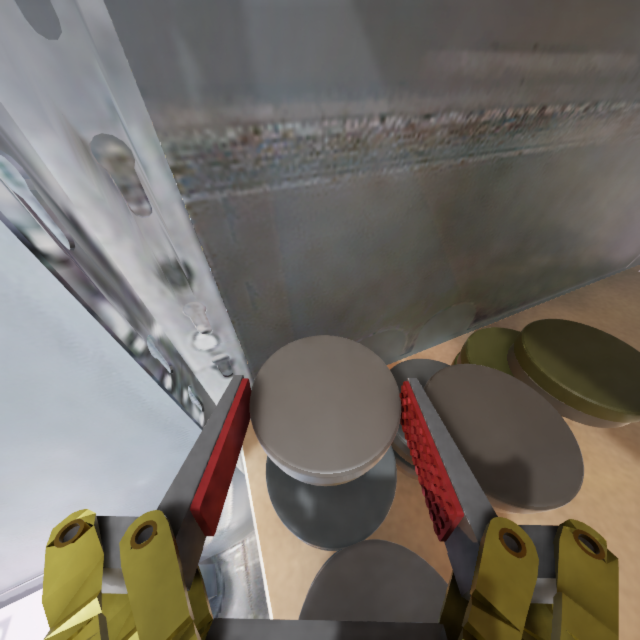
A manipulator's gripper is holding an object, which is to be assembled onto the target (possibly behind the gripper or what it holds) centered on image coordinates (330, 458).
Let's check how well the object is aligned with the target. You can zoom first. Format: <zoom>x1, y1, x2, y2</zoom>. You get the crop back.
<zoom>100, 280, 460, 640</zoom>
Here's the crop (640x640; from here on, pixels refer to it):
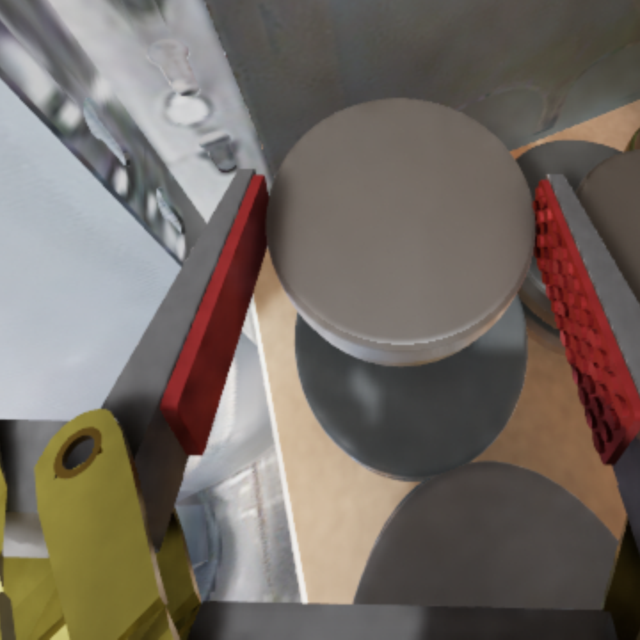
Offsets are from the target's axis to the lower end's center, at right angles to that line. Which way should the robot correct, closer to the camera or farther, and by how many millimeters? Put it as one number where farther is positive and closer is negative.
-20 mm
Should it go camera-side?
Yes.
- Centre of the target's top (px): [410, 317]
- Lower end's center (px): [399, 232]
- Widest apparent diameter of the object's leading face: 231 px
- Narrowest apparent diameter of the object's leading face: 225 px
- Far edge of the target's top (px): [411, 209]
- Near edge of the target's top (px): [408, 476]
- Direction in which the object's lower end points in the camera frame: [0.00, 0.71, 0.70]
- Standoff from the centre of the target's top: 22 mm
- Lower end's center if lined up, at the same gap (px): [411, 295]
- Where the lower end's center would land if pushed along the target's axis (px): [399, 257]
